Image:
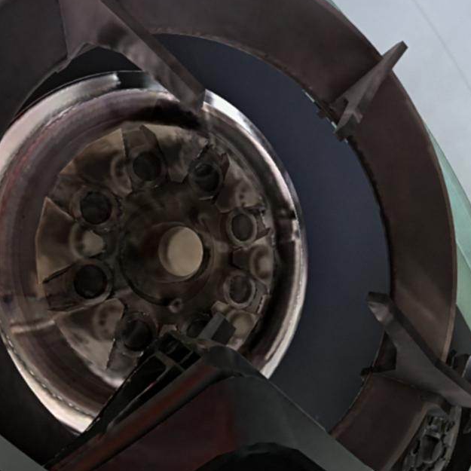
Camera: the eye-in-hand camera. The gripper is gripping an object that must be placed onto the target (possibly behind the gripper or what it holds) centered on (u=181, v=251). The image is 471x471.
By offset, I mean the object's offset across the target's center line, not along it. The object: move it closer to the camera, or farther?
Closer
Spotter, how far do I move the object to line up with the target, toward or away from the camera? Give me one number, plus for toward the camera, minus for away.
+1.9 mm
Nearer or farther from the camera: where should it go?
nearer
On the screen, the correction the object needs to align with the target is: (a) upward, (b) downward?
(b) downward
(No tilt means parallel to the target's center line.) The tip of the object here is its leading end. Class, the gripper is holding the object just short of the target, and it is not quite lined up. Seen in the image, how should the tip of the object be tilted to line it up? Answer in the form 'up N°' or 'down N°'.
up 9°
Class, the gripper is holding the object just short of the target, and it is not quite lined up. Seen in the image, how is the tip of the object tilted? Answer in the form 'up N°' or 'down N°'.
down 9°
